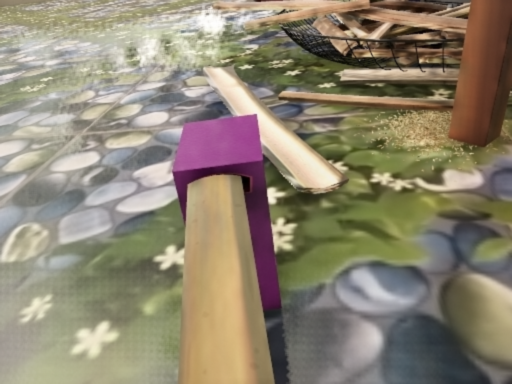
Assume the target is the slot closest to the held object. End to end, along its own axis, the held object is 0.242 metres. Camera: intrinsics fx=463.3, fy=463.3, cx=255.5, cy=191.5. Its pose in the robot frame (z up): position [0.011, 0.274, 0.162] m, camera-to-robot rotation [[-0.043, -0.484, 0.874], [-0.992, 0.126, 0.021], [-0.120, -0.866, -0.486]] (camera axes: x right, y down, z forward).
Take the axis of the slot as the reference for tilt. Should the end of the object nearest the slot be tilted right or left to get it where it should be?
right

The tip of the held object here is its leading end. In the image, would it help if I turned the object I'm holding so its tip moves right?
Yes
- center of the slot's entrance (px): (220, 184)

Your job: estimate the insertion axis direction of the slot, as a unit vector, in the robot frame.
[1.00, 0.00, 0.00]

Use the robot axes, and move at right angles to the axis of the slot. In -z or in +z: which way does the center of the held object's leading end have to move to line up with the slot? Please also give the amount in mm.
2.4 mm -z
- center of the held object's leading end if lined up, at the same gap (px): (220, 187)
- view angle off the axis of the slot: 28 degrees

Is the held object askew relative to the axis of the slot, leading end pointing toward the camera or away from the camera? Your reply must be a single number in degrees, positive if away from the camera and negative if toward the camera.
0
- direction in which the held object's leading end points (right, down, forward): [-0.10, -0.49, 0.86]

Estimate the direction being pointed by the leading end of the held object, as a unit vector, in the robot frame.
[1.00, 0.06, 0.02]

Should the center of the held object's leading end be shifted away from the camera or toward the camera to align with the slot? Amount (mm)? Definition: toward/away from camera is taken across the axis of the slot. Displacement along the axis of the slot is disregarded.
2.0 mm away

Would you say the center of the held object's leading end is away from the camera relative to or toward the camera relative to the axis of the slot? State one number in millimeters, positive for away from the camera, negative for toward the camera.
-2.0
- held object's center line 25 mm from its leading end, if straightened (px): (212, 214)
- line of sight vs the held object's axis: 28 degrees
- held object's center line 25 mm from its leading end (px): (216, 215)
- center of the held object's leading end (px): (214, 182)
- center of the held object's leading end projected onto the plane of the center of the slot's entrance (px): (215, 180)

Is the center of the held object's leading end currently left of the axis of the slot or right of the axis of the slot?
left

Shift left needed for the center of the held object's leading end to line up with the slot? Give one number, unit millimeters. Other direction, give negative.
-2.3

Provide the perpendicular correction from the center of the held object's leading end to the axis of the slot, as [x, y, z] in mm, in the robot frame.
[0.0, -1.8, -2.4]
